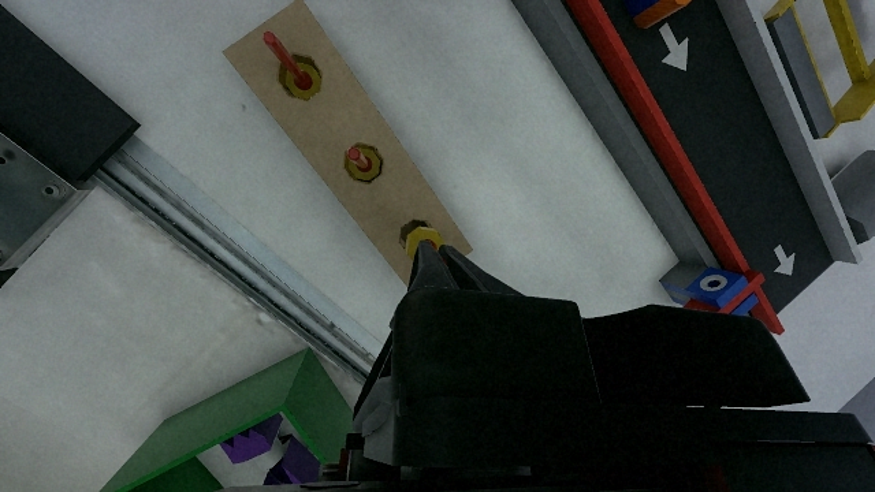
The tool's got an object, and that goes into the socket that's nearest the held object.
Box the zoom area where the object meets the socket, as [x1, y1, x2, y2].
[350, 160, 490, 300]
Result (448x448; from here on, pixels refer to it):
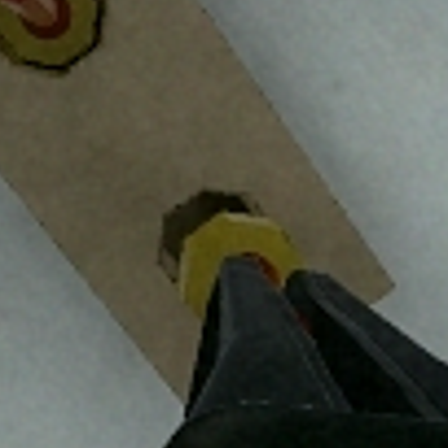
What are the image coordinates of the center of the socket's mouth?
[217, 246]
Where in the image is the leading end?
[223, 253]
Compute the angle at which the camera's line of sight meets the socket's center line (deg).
11.9
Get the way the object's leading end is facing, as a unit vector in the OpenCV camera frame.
[-0.20, -0.20, 0.96]
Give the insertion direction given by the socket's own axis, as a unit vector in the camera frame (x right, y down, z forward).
[-0.17, -0.20, 0.96]
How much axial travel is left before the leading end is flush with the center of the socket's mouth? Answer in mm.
Can't tell exactly when looking along the axis: roughly 0 to 21 mm. A side view would help.
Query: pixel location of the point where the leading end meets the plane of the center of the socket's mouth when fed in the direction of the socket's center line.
[214, 239]
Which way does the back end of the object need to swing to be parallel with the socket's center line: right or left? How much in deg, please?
Unclear from this view: probably between 48.0° left and 21.0° right. I'd look again from closer, or from another side.
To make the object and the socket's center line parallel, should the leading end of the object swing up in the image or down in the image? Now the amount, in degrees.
Hard to tell from this view: probably between 49.0° up and 20.0° down. A closer look or another angle would help.
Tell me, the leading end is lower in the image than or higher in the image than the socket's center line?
Higher
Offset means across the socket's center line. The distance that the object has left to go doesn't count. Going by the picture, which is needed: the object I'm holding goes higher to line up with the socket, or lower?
lower
